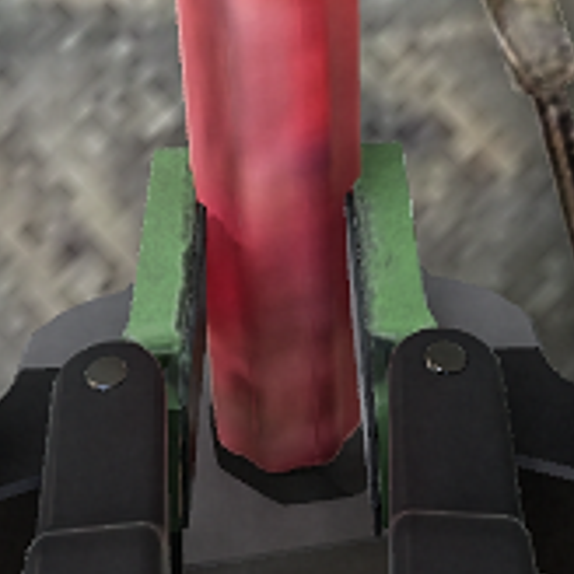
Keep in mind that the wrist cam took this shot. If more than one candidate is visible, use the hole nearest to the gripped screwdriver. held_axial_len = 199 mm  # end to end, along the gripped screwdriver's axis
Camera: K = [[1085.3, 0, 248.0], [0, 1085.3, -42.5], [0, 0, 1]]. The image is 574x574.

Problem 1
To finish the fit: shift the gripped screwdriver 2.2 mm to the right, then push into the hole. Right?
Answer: Not yet. Swing the gripped screwdriver's back end 4 deg to the right, pivoting on its leading end. Then make that move, and push it straight in.
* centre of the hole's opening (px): (302, 423)
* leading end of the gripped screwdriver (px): (288, 418)
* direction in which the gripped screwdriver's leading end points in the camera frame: [0.06, 0.91, 0.41]
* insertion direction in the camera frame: [0.00, 0.91, 0.42]
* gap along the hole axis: 1.9 mm
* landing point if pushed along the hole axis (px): (287, 427)
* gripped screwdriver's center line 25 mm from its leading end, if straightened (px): (290, 294)
